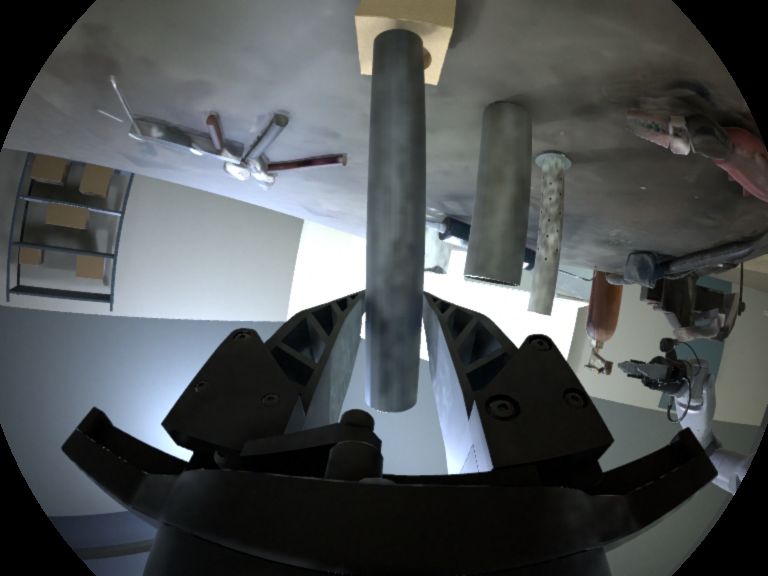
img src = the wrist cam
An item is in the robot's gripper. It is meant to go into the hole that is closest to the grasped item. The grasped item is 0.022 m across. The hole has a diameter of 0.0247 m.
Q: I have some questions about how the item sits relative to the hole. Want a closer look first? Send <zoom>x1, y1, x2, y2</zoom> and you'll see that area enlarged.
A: <zoom>290, 0, 580, 290</zoom>
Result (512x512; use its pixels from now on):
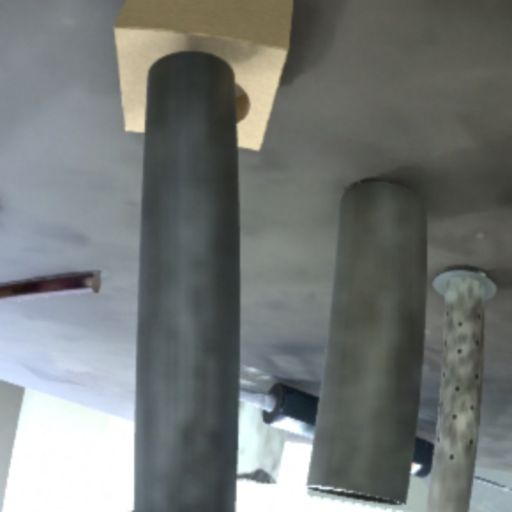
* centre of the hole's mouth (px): (208,101)
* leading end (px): (191,77)
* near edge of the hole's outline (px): (216,74)
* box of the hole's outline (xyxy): [167, 73, 250, 127]
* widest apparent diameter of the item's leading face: 87 px
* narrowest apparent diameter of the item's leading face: 51 px
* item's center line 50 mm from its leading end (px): (189,241)
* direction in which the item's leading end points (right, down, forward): [0.02, -0.99, -0.14]
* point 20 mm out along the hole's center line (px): (198,147)
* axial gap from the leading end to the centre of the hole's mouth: 11 mm
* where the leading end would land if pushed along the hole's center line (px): (197,52)

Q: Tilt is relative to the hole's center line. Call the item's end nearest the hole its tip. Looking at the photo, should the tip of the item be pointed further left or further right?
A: It should be pointed further right.

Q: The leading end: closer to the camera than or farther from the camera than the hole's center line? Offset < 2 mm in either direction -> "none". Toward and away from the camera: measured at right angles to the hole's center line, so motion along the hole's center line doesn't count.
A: closer

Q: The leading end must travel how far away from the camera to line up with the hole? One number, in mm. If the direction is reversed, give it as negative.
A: 19

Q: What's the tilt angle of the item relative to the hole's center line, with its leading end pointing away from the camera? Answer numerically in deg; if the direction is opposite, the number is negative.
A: -5

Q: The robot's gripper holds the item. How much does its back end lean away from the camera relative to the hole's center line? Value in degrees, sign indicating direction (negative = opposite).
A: 5
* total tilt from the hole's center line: 11°
